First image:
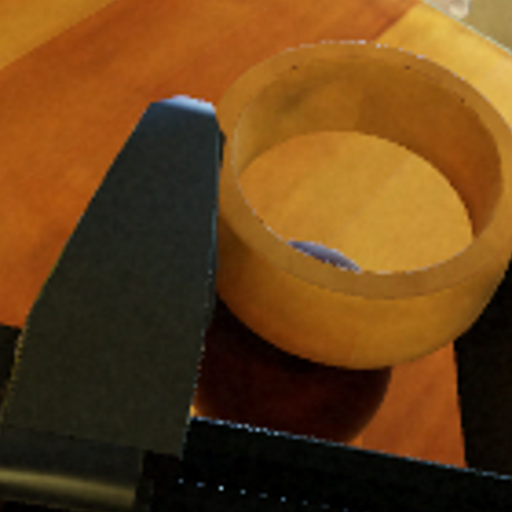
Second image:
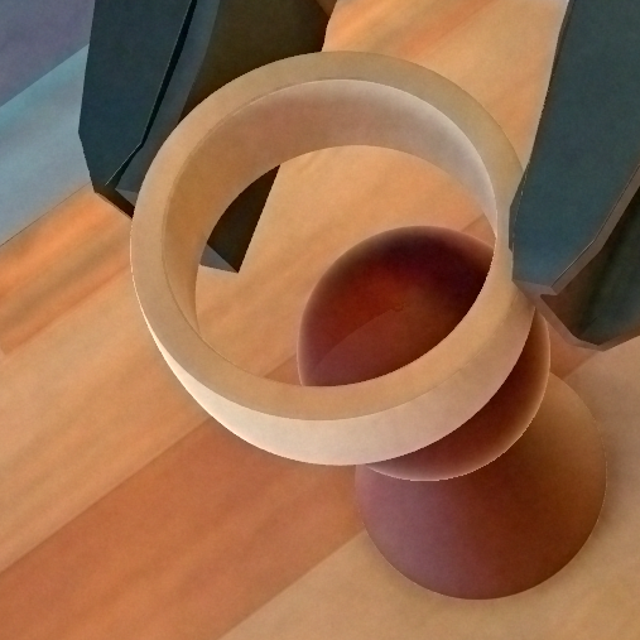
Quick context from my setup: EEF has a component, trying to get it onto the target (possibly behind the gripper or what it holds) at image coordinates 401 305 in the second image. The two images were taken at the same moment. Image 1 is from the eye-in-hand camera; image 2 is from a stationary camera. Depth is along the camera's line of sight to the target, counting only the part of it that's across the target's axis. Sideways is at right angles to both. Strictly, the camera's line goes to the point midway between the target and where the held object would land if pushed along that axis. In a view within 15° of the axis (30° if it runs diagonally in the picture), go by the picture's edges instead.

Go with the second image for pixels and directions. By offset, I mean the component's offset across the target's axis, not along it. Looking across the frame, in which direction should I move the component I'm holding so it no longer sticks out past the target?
To the right.

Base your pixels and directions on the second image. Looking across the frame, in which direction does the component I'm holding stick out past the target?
To the left.

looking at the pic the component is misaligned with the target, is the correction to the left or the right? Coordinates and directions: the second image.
to the right

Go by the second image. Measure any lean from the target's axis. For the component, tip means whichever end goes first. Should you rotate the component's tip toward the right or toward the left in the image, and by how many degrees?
Toward the right, 4°
